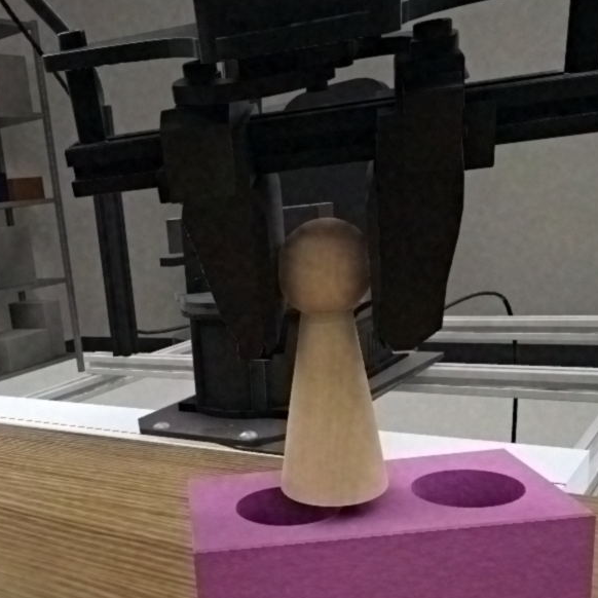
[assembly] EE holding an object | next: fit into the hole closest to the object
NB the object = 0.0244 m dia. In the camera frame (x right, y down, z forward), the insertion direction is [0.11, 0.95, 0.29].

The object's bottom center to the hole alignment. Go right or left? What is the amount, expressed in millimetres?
Left, 10.7 mm

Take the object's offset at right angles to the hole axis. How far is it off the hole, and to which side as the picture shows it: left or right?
10.7 mm to the right

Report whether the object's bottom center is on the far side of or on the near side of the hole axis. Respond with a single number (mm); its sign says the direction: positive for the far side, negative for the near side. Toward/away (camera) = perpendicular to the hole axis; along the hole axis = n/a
-0.5

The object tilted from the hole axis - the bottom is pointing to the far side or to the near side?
Far side

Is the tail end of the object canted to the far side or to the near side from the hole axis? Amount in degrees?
Near side, 3°

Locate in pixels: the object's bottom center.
(333, 485)

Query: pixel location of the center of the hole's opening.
(288, 504)

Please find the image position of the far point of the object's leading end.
(331, 465)

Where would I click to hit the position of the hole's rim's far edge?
(289, 486)

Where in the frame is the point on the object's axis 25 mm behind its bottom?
(329, 381)

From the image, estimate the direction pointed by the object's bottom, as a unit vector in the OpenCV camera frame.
[0.12, 0.93, 0.34]

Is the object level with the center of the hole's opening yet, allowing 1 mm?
No

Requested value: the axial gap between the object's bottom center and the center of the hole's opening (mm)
4.7 mm

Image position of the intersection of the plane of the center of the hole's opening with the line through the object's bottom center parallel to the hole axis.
(334, 503)

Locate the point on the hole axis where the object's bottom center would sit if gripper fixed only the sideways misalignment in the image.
(287, 486)
